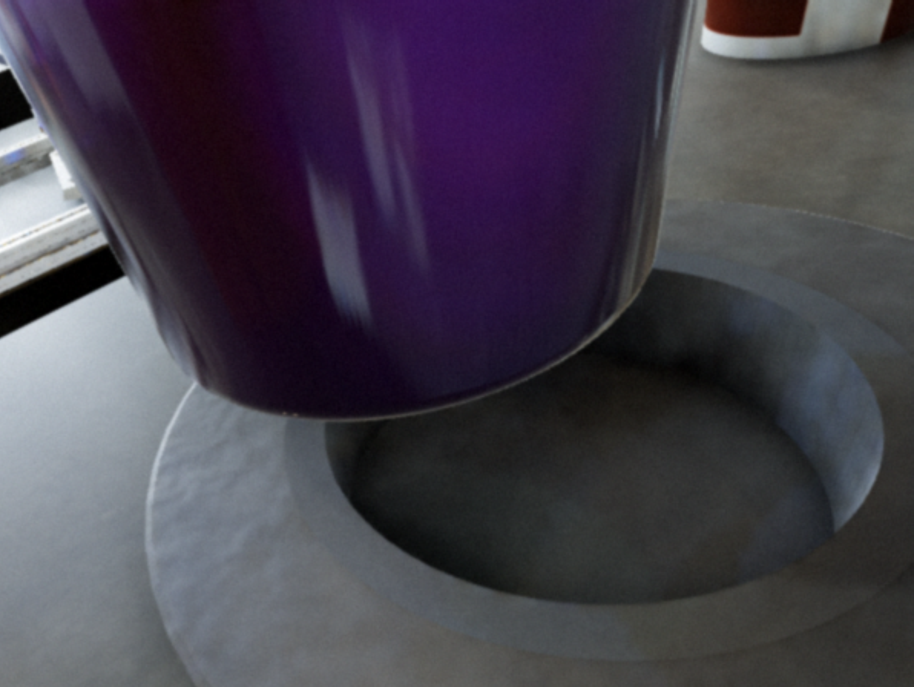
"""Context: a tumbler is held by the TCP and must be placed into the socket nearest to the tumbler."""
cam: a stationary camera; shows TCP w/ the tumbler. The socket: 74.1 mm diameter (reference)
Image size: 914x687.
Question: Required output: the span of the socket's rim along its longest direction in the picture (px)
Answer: 559 px
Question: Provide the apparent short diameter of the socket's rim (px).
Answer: 337 px
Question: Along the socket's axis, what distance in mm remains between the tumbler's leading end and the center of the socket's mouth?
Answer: 19.7 mm
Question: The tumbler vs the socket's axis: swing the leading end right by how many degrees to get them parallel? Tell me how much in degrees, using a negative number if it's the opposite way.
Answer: -1
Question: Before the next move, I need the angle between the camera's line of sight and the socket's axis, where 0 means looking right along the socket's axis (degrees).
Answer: 51°
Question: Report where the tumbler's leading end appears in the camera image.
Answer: [394, 273]
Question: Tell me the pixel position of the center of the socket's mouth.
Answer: [566, 390]
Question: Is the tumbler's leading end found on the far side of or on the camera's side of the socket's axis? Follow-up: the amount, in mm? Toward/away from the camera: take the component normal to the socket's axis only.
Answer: Far side, 5.9 mm
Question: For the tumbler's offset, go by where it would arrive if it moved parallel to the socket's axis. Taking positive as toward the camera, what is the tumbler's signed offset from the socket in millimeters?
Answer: -5.9 mm
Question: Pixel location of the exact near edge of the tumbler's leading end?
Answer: [378, 429]
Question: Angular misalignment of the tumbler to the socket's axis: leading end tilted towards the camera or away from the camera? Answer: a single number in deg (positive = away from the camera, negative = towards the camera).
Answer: +1
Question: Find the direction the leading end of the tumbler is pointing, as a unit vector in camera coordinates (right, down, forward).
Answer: [0.24, 0.71, 0.66]
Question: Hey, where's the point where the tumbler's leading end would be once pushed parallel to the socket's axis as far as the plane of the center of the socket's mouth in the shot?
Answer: [412, 380]
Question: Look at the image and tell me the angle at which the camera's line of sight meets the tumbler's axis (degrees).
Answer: 61°
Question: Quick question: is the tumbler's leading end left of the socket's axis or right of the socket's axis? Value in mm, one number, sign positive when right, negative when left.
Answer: -23.2
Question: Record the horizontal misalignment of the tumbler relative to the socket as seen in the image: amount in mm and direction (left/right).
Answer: 23.2 mm left
